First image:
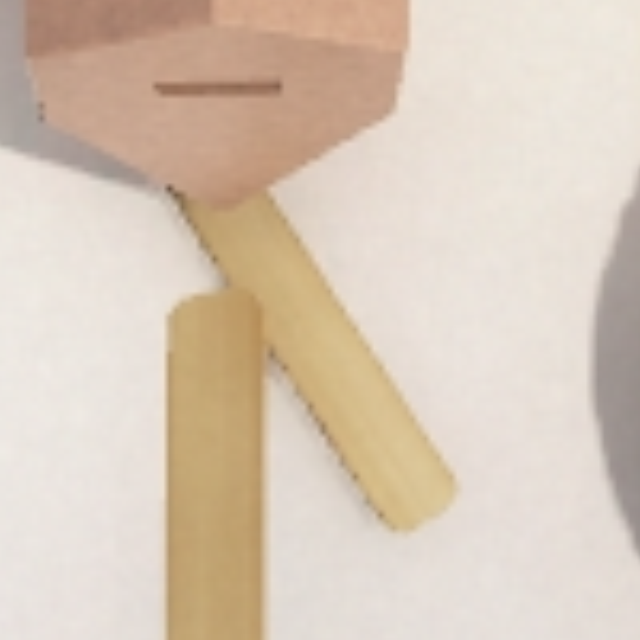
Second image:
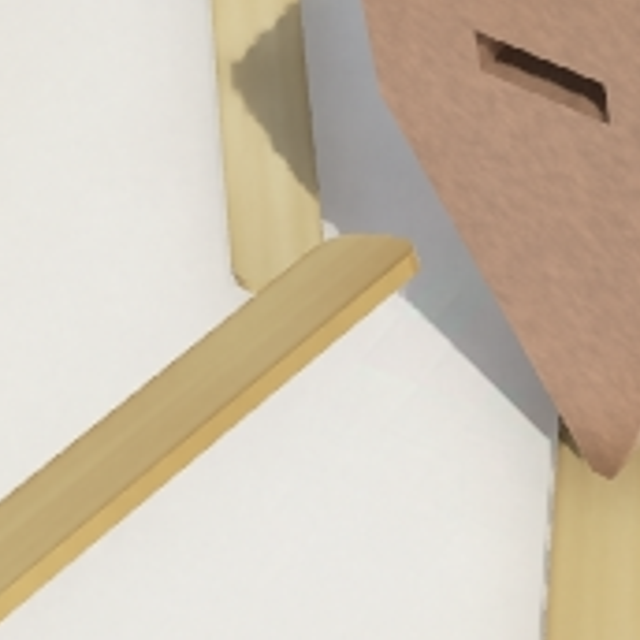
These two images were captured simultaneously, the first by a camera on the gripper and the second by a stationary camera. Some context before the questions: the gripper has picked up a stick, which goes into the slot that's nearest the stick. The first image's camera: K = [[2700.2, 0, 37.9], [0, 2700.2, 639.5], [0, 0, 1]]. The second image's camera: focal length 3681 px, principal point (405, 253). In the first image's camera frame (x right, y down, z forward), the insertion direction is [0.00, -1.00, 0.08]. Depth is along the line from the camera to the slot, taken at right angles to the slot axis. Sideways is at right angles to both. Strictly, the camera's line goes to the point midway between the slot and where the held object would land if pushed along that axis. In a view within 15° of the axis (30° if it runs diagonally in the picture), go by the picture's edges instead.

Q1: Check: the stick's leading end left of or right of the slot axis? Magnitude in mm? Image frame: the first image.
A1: Left, 0.2 mm
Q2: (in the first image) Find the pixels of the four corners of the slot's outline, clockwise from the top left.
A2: (153, 83), (281, 80), (280, 93), (154, 96)
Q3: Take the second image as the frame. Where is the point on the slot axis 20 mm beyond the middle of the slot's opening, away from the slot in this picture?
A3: (386, 245)
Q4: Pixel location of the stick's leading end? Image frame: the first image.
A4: (216, 293)
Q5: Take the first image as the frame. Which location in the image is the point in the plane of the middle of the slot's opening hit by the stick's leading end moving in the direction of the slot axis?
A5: (215, 88)
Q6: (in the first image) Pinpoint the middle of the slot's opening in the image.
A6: (217, 88)
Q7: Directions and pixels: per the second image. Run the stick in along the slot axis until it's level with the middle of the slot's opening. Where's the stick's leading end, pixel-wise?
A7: (539, 76)
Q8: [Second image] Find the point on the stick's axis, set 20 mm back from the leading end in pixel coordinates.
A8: (208, 388)
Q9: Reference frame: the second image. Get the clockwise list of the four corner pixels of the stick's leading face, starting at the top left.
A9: (337, 230), (424, 239), (431, 258), (344, 249)
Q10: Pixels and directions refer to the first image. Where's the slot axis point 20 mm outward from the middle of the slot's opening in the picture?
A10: (218, 293)
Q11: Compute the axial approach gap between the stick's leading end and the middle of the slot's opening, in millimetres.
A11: 20.0 mm
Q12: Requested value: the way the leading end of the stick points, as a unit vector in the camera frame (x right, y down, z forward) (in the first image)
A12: [0.02, -0.97, 0.26]
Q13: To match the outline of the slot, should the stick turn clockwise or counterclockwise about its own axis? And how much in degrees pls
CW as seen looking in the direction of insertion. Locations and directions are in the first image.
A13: Clockwise, 20°
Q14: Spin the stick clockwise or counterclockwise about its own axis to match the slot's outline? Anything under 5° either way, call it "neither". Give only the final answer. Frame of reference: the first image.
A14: Clockwise
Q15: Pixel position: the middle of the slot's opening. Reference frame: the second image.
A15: (541, 77)
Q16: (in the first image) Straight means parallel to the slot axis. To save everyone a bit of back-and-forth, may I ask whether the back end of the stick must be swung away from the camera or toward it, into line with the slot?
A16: Away
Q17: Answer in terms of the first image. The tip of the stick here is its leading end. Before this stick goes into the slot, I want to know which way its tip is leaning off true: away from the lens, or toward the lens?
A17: Away from the lens
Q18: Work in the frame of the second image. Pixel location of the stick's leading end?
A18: (383, 244)
